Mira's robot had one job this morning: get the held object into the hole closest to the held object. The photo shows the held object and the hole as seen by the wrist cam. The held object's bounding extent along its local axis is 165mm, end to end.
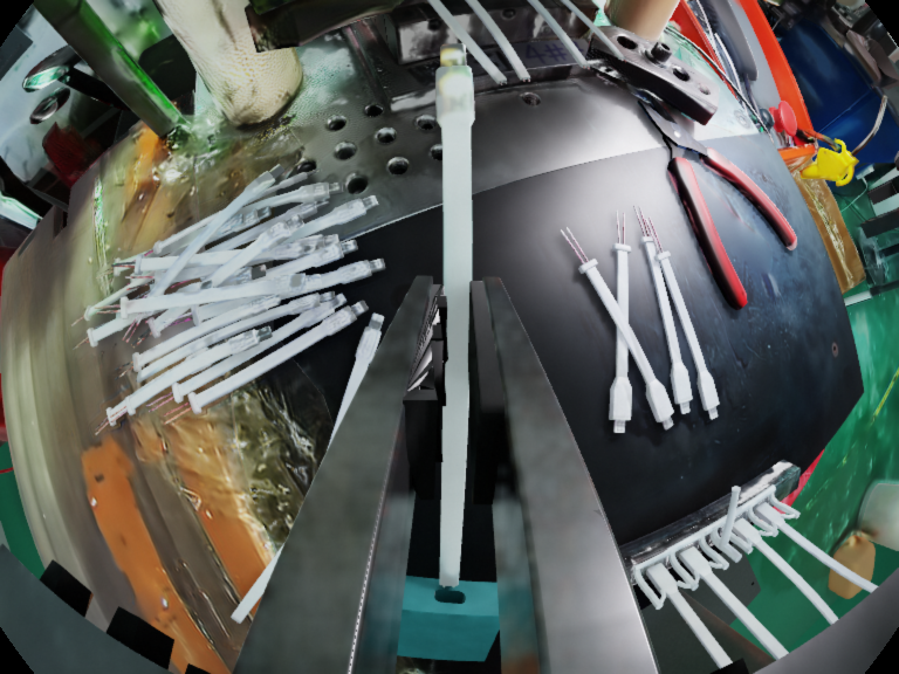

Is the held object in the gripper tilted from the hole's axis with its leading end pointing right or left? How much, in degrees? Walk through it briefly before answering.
Leading end at [448, 587]
50 mm back along its center line: [449, 478]
If it were straight, that would be at [470, 480]
The difference has a component of 21.1 px left
At about 3.58 px/mm, that's 21.1 / 3.58 = 5.9 mm
Its rear end leans asin(5.9 / 50) = 7° that way, so its leading end points right
=> right, 7°

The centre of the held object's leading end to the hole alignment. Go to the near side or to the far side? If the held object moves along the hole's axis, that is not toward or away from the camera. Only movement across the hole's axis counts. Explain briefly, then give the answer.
Leading end at [448, 587], hole at [449, 596]
Gap along the axis ≈ 0.7 mm
Pushed straight in, it lands at [448, 588]
Its miss has a component of 8.0 px to the far side
Scale that way ≈ 2.11 px/mm
Offset = 8.0 / 2.11 = 3.8 mm
=> near side
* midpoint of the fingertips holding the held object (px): [457, 317]
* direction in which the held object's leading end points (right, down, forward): [0.00, 0.97, 0.23]
